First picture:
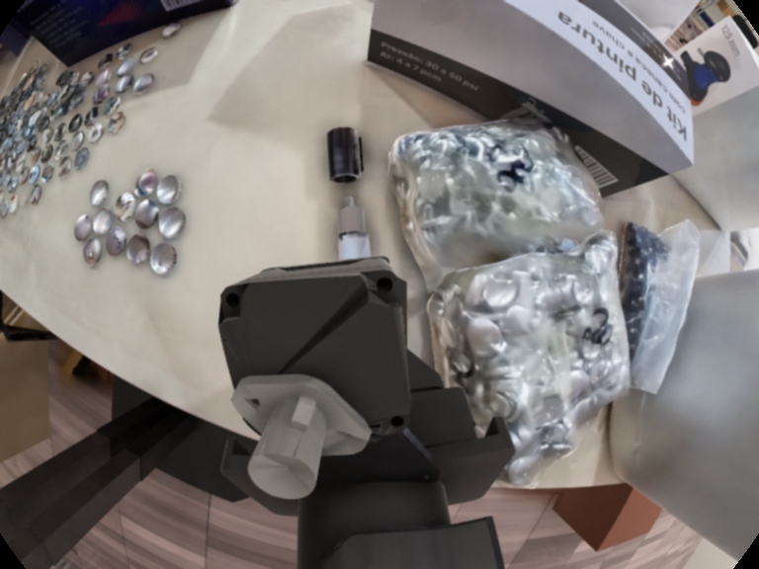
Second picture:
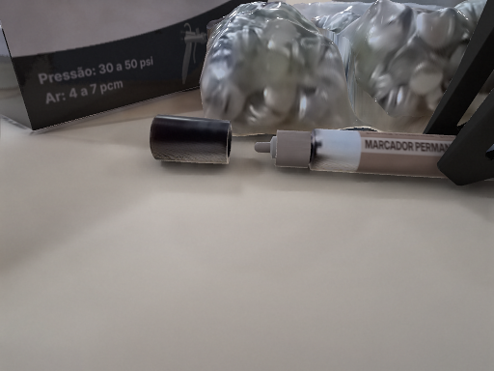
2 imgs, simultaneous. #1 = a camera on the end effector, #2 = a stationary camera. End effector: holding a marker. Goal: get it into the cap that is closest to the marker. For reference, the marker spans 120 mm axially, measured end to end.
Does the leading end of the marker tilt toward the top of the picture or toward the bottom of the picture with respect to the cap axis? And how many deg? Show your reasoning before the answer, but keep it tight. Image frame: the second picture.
Leading end at [253, 147]
50 mm back along its center line: [370, 153]
If it were straight, that would be at [370, 155]
The difference has a component of 2.2 px toward the top of the picture
At about 2.35 px/mm, that's 2.2 / 2.35 = 0.9 mm
Its tail end leans asin(0.9 / 50) = 1° that way, so its leading end points toward the bottom of the picture
Answer: Down, 1°
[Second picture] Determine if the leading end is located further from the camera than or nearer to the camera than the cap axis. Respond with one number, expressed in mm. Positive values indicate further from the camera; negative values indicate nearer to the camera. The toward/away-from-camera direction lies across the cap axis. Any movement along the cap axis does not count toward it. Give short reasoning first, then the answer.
The second picture: leading end at [253, 147], cap at [229, 142]
The first picture: leading end at [348, 196], cap at [345, 179]
Let g be the gap along the axis, d the offset away from the second picture's camera, and s the offset downward in the second picture
s ≈ 1.0 mm
In the second picture it looks 10.8 mm out along the axis: 0.99 g + 0.11 d = 10.8
In the first picture it looks 1.7 mm across the axis (right is positive): 0.91 d - 0.42 s = 1.7
Solving: g = 10.7 mm, d = 2.3 mm
Answer: 2.3
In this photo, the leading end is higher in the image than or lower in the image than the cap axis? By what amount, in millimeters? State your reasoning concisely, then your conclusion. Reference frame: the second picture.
Leading end at [253, 147], cap at [229, 142]
Gap along the axis ≈ 10.6 mm
Pushed straight in, it lands at [229, 145]
Its miss has a component of 2.4 px toward the bottom of the picture
Scale that way ≈ 2.33 px/mm
Offset = 2.4 / 2.33 = 1.0 mm
Answer: Lower, 1.0 mm
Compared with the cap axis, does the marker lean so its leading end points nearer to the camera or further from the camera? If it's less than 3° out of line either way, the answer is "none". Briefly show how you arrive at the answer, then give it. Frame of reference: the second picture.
Leading end at [253, 147]
50 mm back along its center line: [370, 153]
If it were straight, that would be at [370, 155]
The difference has a component of 0.4 px further from the camera
At about 0.71 px/mm, that's 0.4 / 0.71 = 0.6 mm
Its tail end leans asin(0.6 / 50) = 1° that way, so its leading end points nearer to the camera
Answer: none
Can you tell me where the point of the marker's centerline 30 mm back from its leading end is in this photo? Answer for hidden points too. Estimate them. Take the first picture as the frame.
[353, 244]
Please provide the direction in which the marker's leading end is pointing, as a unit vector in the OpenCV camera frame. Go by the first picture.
[-0.10, -1.00, 0.01]
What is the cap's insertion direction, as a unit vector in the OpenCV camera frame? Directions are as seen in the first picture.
[-0.08, -1.00, 0.00]
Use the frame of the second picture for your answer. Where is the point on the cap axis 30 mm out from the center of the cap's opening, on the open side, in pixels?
[299, 147]
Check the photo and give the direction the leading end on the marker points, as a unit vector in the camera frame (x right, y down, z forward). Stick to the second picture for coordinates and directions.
[-1.00, -0.06, 0.04]
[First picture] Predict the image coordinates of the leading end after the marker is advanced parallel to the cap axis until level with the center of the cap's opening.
[348, 179]
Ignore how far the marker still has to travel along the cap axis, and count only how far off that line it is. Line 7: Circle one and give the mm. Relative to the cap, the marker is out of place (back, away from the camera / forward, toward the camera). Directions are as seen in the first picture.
Back, away from the camera, 2.0 mm
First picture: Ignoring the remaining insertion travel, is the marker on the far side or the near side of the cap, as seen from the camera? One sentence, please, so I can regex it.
It is on the far side.
